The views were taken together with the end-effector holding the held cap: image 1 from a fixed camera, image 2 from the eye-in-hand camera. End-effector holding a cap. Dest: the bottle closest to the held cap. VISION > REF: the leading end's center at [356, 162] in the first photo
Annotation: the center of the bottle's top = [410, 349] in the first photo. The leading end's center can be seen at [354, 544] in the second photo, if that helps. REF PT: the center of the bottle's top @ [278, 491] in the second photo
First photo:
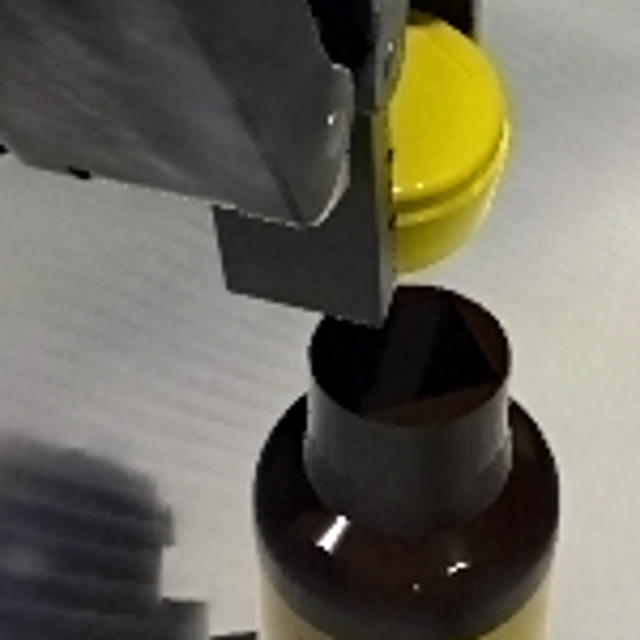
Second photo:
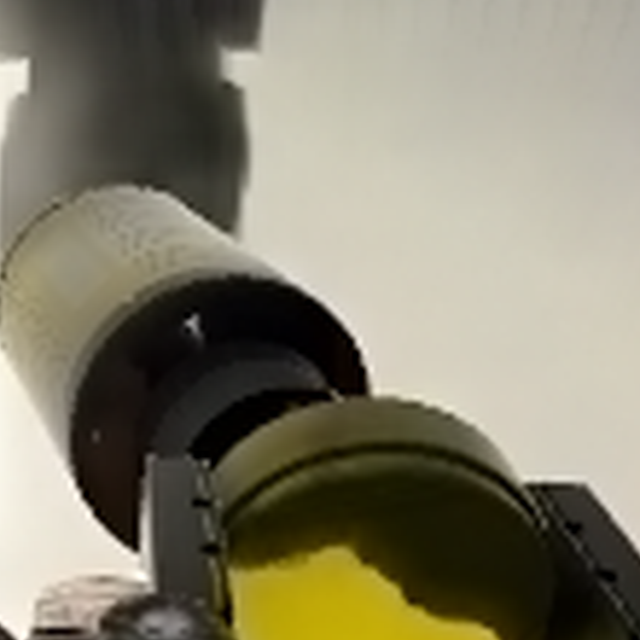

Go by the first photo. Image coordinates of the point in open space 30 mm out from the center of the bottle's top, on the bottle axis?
[413, 183]
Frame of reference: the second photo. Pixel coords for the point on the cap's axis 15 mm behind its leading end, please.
[376, 623]
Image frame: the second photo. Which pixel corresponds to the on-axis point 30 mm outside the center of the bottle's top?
[362, 585]
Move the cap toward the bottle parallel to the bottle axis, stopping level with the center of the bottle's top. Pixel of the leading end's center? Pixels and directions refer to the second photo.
[259, 442]
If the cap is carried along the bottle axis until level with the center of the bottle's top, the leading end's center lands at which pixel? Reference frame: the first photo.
[356, 355]
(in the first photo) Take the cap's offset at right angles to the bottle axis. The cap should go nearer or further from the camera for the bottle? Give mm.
Further, 1 mm.
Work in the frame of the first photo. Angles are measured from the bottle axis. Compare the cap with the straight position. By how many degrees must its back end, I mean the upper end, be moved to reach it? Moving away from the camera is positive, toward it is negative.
+15°
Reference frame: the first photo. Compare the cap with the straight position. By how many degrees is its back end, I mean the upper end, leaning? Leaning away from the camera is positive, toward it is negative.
-15°
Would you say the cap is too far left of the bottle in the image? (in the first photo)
Yes
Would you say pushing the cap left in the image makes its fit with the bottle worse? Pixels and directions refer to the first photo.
Yes
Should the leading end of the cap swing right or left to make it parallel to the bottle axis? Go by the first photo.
Right
